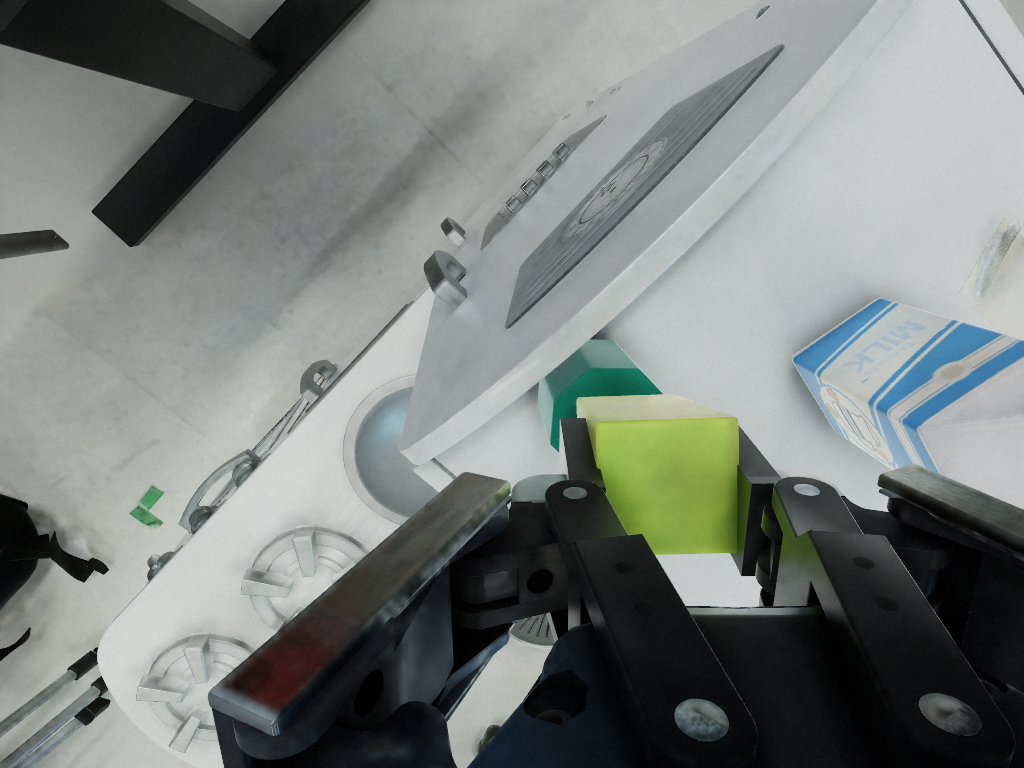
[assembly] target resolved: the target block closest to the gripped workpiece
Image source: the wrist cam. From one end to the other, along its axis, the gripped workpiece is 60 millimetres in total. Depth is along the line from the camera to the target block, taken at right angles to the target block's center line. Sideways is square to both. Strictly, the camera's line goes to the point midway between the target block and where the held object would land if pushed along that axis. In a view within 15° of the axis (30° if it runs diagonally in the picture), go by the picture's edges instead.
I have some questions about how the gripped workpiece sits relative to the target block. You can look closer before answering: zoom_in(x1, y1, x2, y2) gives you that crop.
zoom_in(340, 300, 750, 710)
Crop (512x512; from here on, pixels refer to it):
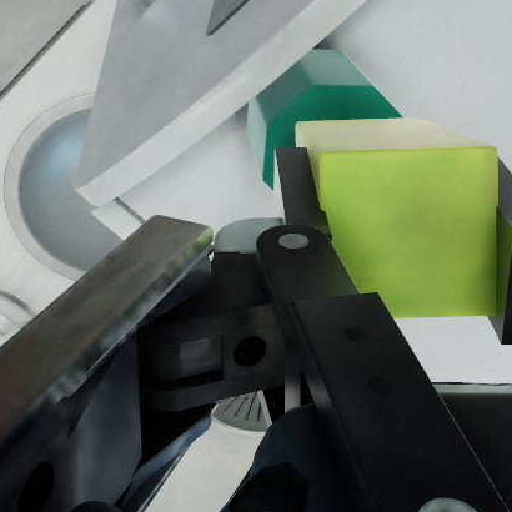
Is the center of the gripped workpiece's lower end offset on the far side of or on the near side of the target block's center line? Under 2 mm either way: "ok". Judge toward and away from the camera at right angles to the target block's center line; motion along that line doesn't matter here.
ok
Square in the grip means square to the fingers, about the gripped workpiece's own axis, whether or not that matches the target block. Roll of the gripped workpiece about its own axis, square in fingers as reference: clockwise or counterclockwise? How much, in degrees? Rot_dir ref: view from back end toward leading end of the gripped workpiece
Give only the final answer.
counterclockwise, 1°
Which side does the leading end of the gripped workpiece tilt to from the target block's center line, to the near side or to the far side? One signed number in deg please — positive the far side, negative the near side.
14
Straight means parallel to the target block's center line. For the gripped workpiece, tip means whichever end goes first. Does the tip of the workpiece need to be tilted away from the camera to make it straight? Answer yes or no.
no
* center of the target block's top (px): (338, 155)
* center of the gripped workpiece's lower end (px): (358, 179)
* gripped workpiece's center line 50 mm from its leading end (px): (399, 222)
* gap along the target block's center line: 15.9 mm
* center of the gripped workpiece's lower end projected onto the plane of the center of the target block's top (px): (344, 155)
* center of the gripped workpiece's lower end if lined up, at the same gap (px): (351, 179)
